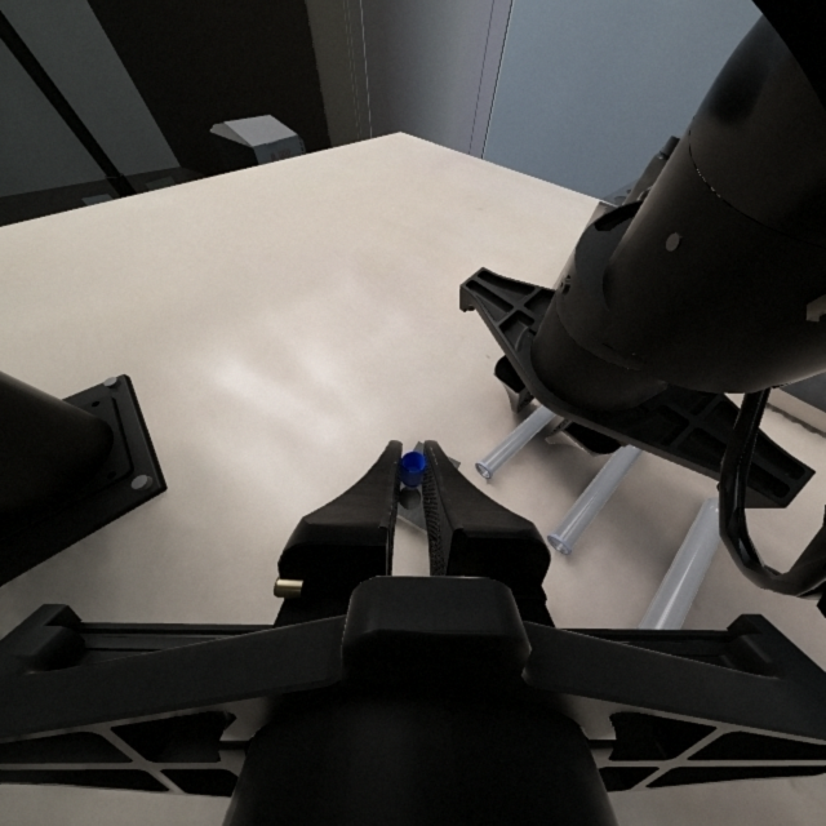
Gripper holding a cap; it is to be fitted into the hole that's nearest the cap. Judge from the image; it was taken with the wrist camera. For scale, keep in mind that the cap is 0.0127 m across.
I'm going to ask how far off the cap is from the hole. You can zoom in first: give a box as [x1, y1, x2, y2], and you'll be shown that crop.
[330, 420, 460, 550]
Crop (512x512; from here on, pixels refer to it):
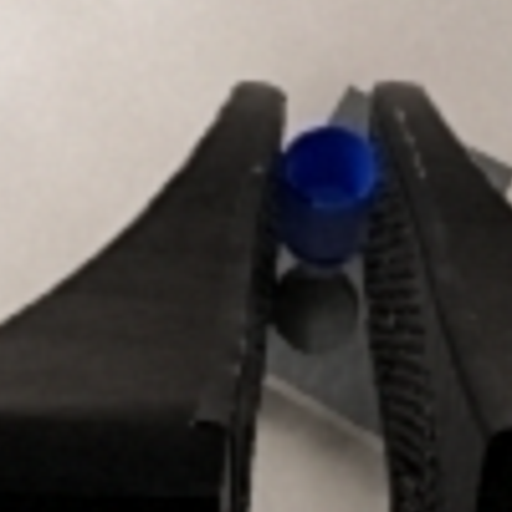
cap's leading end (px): (323,236)
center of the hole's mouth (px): (314,306)
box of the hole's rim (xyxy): [269, 261, 359, 353]
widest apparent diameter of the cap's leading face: 84 px
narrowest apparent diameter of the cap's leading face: 74 px
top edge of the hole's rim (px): (314,260)
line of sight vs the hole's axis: 12 degrees
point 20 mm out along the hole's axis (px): (317,275)
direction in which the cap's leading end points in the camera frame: [-0.05, 0.71, 0.71]
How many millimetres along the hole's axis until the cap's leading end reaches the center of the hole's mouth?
Can't tell exactly from nearly end-on: probably 31 to 48 mm. A look from the side would help.
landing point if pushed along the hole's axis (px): (317,296)
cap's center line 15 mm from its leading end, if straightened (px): (326,200)
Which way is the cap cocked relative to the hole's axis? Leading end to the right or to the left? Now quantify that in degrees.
left, 1 degree
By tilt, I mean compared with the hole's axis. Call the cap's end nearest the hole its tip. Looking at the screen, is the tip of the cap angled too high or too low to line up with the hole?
Too low
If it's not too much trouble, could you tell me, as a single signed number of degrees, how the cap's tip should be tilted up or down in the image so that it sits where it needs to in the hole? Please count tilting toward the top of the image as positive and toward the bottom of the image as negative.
+14°
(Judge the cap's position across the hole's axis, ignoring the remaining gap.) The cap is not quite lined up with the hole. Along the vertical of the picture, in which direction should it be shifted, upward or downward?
Downward
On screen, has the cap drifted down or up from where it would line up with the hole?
Up
